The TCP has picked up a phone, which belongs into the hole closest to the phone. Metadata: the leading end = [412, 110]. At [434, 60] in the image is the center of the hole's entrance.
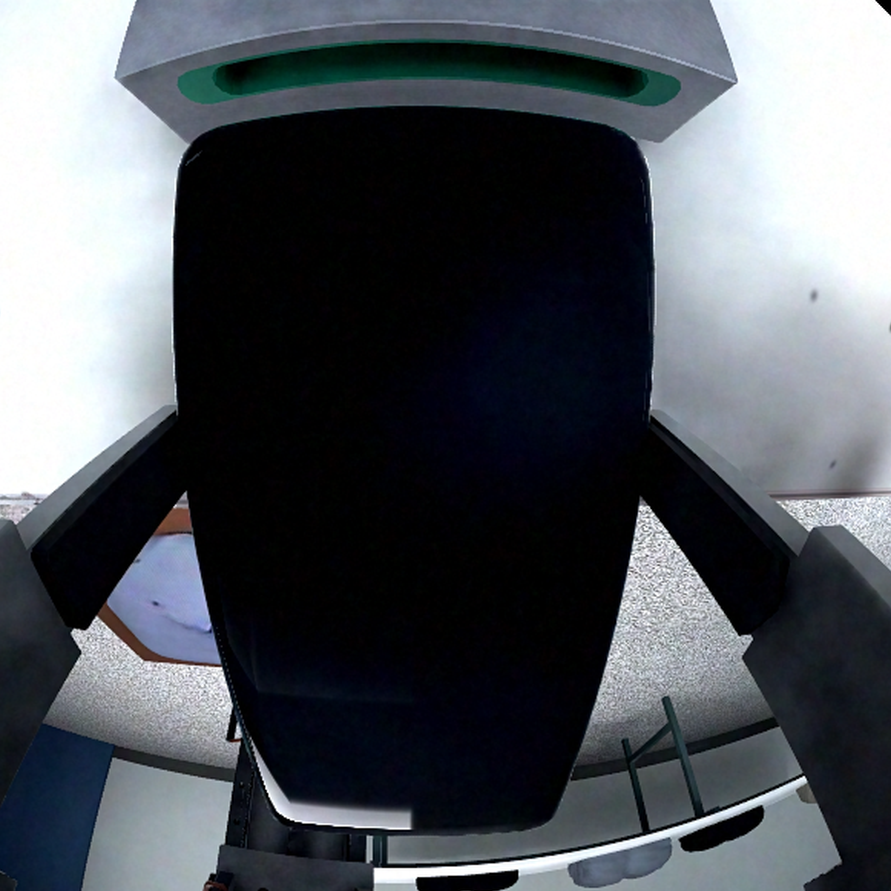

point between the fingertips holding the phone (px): [413, 436]
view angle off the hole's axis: 51°
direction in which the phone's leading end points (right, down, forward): [0.00, -0.96, -0.29]
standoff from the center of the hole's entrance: 14.1 mm
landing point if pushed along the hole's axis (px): [411, 52]
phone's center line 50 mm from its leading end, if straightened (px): [419, 393]
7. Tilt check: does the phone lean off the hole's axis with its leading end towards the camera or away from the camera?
towards
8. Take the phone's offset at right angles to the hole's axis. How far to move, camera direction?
2.8 mm away from the camera.
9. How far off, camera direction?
2.8 mm too close to the camera.
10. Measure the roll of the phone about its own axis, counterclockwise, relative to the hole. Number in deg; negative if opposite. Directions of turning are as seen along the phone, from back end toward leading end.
1
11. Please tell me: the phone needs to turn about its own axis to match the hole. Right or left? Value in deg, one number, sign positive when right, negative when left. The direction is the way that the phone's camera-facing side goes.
1
